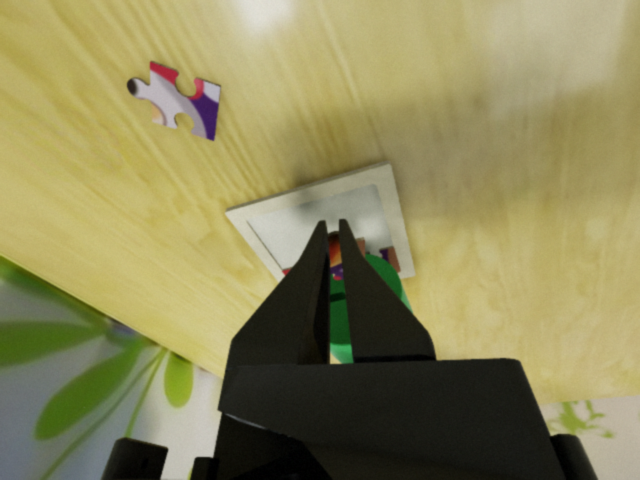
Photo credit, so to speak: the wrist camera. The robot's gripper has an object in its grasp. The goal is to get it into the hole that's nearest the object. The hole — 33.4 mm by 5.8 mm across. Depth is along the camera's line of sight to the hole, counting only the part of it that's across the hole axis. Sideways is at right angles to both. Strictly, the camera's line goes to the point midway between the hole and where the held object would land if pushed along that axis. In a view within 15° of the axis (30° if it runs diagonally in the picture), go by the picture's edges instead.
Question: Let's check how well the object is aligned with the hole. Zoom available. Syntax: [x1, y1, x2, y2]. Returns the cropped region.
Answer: [240, 180, 400, 340]
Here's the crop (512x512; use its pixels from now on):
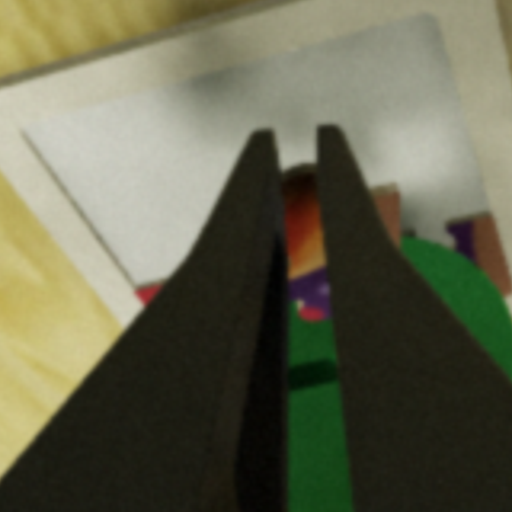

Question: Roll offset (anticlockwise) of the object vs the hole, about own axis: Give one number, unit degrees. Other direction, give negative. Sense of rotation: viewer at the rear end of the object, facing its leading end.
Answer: 8

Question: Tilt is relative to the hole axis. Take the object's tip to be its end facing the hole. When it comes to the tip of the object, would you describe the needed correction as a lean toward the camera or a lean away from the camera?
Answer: Toward

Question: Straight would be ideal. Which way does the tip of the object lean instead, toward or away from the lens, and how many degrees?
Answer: Away from the lens, 16°

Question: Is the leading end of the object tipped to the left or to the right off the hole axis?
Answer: Left

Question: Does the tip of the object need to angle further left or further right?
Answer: Further right

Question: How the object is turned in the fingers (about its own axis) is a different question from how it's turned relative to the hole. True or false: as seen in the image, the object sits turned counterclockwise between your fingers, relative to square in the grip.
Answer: True

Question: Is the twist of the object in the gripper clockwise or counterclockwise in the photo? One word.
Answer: counterclockwise

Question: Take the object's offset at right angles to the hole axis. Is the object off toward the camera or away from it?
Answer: away
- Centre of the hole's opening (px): (348, 366)
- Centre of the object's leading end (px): (324, 315)
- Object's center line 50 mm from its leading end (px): (301, 170)
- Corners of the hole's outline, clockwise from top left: (269, 371), (429, 335), (432, 360), (269, 396)
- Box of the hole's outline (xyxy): [269, 335, 432, 396]
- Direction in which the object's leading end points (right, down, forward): [0.13, 0.54, 0.83]
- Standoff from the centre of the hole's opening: 11.6 mm
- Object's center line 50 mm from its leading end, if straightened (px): (215, 140)
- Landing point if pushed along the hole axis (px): (345, 347)
